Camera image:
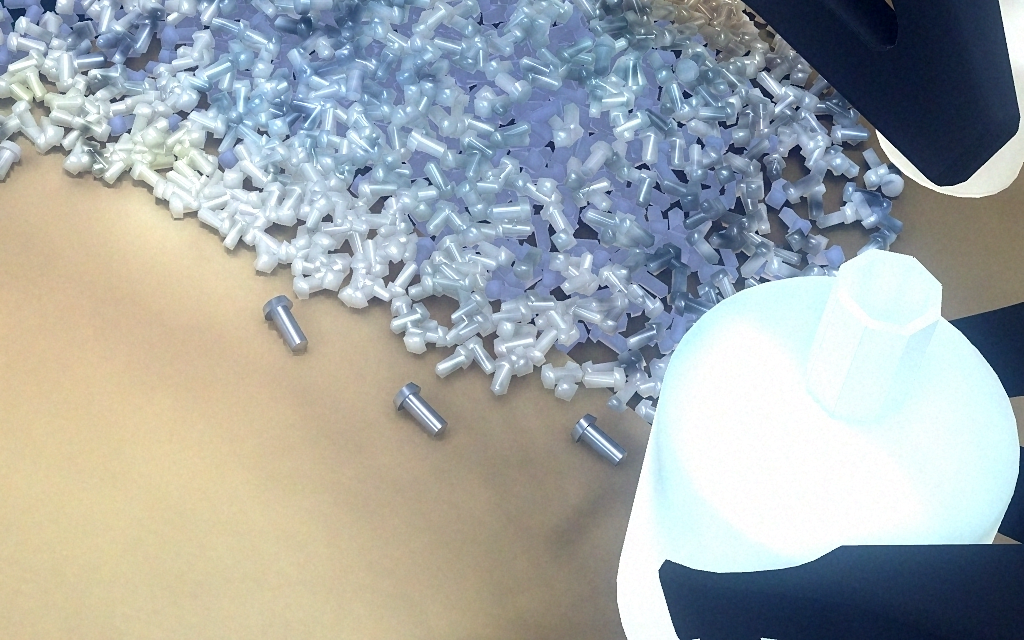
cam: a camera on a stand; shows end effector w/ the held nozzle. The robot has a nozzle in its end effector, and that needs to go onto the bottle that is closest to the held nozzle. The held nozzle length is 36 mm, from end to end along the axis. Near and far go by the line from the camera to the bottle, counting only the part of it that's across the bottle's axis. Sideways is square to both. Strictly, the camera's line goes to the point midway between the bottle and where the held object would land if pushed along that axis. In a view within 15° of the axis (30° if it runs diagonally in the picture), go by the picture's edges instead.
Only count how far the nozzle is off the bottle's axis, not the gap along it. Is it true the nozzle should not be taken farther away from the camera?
Yes
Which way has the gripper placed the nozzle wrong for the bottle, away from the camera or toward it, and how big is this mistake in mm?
Away from the camera, 5 mm.
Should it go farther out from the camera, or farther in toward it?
Farther in toward the camera, 5 mm.
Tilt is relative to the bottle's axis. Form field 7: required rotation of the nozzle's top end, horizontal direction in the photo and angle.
Left, 4°
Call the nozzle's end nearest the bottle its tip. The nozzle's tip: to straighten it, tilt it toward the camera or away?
Away, by 4°.
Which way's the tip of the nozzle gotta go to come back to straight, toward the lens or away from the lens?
Away
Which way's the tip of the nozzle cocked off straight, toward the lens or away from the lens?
Toward
